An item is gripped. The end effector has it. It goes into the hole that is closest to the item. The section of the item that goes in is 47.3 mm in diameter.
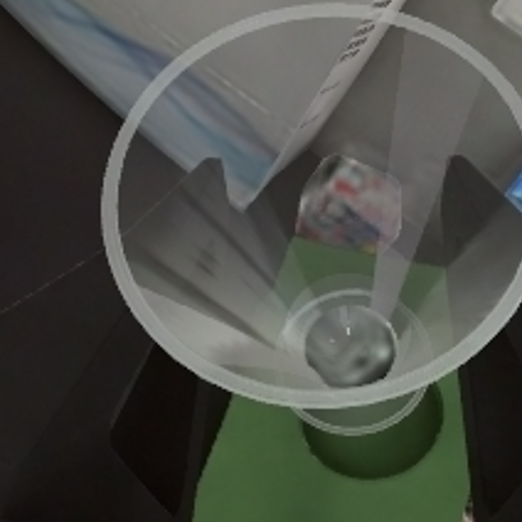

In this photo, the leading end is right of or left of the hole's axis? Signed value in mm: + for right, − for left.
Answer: -4.8
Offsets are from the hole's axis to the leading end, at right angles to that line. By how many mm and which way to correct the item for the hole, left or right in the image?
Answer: 4.8 mm right
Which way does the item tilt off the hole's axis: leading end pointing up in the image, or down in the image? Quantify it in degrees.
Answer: 4° up
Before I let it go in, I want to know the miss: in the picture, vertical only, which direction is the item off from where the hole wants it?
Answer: Up
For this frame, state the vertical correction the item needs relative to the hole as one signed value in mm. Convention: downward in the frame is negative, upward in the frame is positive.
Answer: -12.5 mm
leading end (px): (352, 361)
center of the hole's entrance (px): (370, 412)
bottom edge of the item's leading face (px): (354, 435)
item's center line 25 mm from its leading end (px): (350, 348)
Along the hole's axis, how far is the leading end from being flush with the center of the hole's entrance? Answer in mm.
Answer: Unclear from nearly end-on: about 26 to 50 mm. A side view would settle it.
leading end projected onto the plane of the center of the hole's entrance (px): (355, 380)
